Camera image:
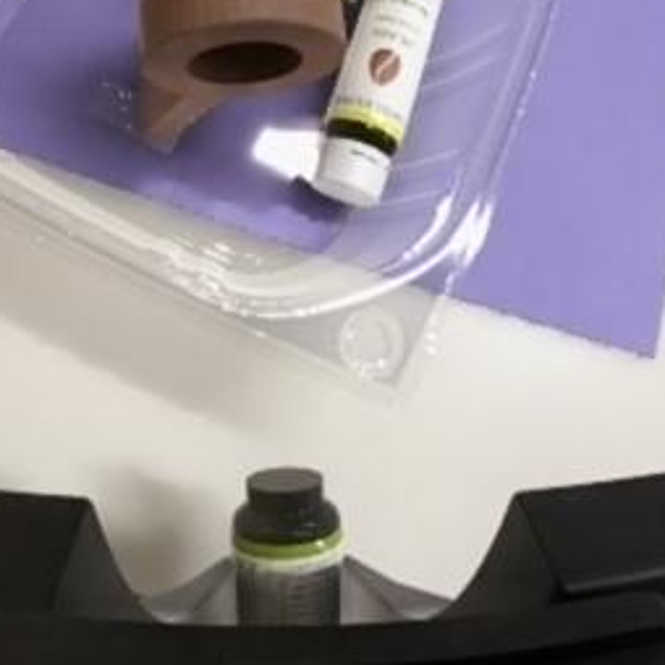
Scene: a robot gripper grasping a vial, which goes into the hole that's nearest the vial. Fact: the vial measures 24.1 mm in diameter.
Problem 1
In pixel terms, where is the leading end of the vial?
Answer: (284, 478)

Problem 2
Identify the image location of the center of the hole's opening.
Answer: (244, 64)

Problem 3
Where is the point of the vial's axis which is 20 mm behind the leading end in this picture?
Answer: (287, 562)

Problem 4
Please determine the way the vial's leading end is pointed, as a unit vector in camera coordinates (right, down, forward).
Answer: [-0.03, -1.00, 0.05]

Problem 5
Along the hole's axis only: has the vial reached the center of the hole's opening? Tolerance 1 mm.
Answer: no

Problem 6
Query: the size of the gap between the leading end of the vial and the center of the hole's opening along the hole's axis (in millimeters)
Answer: 90

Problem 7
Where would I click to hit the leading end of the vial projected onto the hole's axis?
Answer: (282, 478)

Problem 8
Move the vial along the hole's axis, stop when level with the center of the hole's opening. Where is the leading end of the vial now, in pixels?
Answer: (246, 63)

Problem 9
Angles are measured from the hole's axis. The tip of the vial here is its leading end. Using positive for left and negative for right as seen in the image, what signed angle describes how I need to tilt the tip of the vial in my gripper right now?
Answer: 3°

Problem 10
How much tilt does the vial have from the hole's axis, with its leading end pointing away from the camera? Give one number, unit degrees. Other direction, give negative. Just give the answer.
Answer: -6
